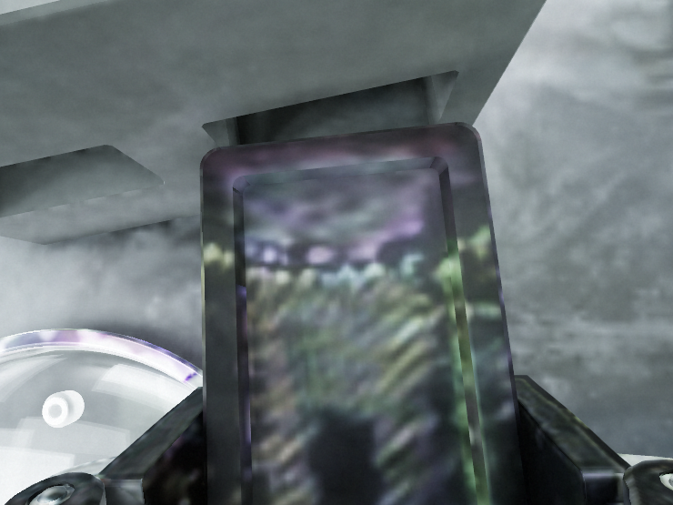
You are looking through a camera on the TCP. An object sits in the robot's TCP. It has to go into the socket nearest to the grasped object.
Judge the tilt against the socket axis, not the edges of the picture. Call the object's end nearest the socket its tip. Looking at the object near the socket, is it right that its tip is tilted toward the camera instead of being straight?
No

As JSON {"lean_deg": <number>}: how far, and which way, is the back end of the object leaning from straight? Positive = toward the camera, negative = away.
{"lean_deg": 3}

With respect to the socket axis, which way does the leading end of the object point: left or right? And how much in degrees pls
right, 6 deg

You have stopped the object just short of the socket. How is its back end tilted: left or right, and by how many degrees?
Left, 6°

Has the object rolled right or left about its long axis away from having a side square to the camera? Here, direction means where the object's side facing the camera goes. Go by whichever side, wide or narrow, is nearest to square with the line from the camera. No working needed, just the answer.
left

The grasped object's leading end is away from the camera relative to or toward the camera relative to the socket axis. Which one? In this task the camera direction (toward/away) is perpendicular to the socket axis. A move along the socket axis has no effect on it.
toward

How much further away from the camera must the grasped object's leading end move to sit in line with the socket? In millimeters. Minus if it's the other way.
+7.3

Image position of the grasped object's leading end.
[339, 160]

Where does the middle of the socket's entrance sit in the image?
[332, 126]

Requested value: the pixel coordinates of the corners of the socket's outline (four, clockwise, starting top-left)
[199, 124], [460, 69], [436, 128], [238, 168]

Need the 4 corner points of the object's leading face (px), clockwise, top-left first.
[202, 146], [474, 117], [448, 172], [242, 191]

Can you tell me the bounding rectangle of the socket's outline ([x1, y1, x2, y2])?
[199, 69, 460, 168]

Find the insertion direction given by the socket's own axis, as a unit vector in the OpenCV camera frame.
[-0.18, -0.97, 0.14]

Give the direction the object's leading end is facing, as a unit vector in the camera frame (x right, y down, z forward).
[-0.06, -0.98, 0.18]

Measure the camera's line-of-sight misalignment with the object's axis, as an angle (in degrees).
68 deg

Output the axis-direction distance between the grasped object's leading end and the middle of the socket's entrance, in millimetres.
11.2 mm

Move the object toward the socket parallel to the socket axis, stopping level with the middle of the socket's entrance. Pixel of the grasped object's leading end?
[330, 112]
